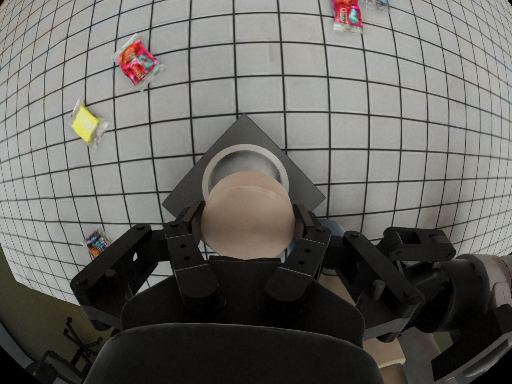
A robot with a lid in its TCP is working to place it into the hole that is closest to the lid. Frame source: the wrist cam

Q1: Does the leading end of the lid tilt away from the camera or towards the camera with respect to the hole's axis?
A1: Towards
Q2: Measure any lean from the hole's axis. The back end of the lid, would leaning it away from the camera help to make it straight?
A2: No
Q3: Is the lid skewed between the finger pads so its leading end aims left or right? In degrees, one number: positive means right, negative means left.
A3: 0
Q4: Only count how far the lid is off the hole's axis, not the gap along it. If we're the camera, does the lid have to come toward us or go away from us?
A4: toward us
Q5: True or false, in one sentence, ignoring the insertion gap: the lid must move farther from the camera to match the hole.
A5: False, it must not move farther from the camera.
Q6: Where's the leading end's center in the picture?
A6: (248, 210)
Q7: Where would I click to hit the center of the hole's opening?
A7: (245, 188)
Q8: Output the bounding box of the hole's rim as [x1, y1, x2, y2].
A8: [208, 150, 282, 223]
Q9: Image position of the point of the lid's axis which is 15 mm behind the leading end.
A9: (248, 221)
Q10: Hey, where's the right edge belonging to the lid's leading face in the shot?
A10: (290, 213)
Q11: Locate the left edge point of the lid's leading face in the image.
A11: (207, 206)
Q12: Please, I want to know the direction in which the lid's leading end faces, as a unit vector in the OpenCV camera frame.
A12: [0.00, -0.45, 0.89]
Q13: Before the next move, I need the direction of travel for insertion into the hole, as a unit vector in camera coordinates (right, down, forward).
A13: [-0.01, -0.27, 0.96]
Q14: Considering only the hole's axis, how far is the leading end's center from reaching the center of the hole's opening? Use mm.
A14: Can't tell exactly from nearly end-on: probably 24 to 44 mm. A side view would help.
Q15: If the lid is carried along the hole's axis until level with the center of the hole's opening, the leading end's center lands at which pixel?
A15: (249, 198)
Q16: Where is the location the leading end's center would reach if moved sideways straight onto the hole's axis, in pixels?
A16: (243, 198)
